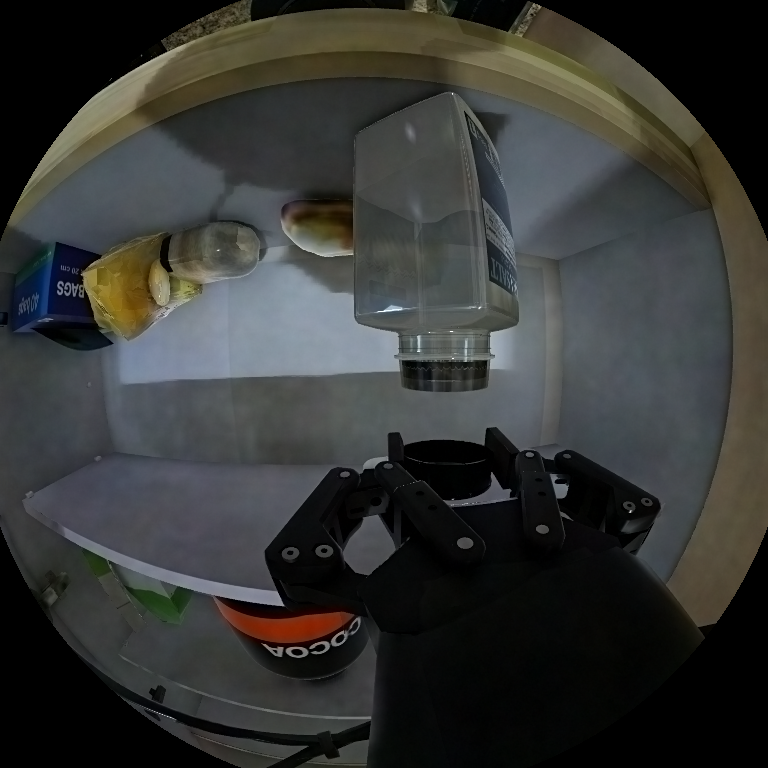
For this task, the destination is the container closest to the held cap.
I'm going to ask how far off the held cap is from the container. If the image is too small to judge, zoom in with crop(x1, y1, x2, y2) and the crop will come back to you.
crop(370, 340, 540, 510)
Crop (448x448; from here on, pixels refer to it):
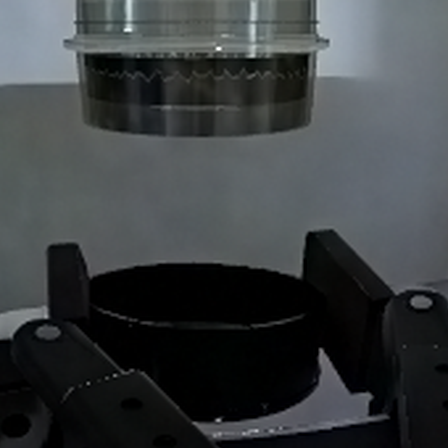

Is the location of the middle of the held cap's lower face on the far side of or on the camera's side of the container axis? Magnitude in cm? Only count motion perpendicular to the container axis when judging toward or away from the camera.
Unclear from this view: somewhere between 1.10 cm to the camera's side and 0.70 cm to the far side. A closer look or another angle would help.

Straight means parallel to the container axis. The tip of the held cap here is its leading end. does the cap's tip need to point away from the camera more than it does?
no

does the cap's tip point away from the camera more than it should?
yes

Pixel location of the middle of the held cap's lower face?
(201, 290)

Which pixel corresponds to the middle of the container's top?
(196, 119)

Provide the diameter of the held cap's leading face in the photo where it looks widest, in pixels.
252

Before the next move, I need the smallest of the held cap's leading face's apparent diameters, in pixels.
68

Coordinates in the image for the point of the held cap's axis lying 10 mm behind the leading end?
(199, 334)

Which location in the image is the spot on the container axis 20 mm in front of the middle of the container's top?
(195, 210)

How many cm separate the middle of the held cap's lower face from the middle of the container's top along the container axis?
3.67 cm

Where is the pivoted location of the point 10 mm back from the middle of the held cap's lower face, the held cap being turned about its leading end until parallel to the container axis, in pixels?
(199, 332)

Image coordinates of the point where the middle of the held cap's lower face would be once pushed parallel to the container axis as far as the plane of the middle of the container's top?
(206, 122)

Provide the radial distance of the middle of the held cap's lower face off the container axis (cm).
0.50
